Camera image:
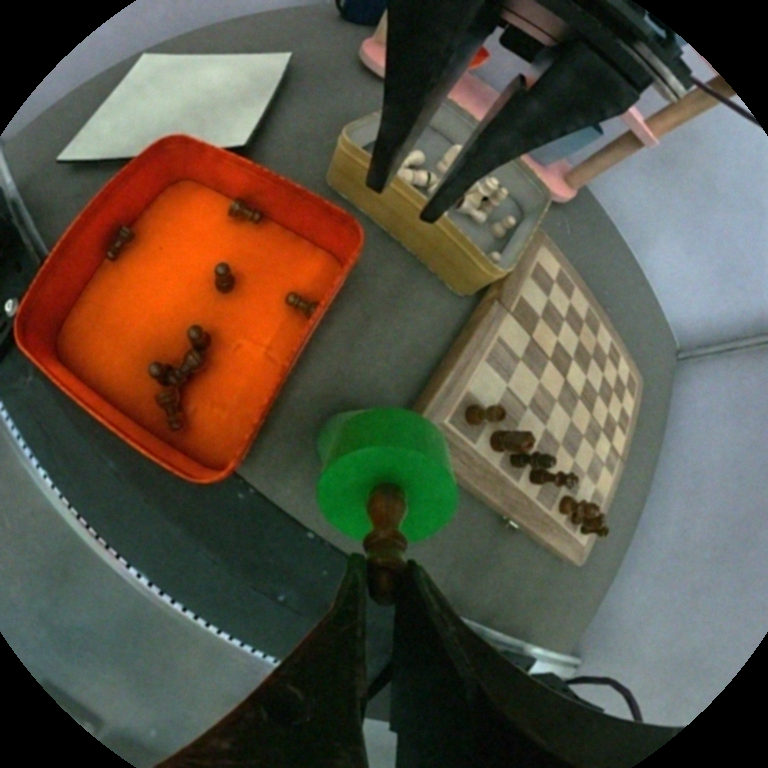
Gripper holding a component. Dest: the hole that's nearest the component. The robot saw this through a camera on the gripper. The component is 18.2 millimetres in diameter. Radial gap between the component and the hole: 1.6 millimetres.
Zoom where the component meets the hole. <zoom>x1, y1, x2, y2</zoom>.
<zoom>270, 420, 490, 640</zoom>
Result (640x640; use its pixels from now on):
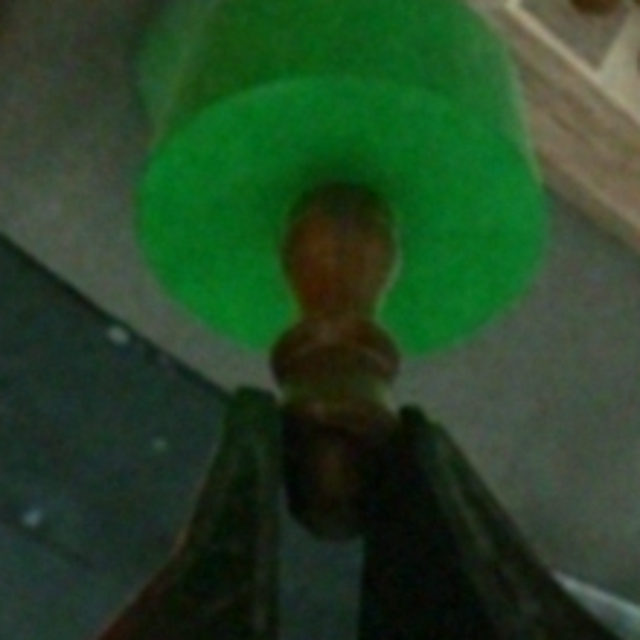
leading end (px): (340, 226)
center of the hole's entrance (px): (339, 245)
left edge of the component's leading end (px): (281, 223)
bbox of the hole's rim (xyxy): [274, 199, 404, 287]
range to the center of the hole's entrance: 15.5 cm
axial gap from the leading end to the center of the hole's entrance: 0.005 m
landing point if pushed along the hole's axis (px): (341, 204)
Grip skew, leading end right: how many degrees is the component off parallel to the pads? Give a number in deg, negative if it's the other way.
0
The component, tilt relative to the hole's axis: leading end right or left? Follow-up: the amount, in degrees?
1° left
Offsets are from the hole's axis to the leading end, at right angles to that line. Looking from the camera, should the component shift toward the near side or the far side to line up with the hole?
Far side
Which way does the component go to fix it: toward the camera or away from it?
Away from the camera, 10 mm.
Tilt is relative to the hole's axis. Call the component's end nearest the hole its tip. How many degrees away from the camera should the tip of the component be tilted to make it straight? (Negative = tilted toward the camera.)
-6°
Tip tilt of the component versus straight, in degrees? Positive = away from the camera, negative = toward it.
+6°
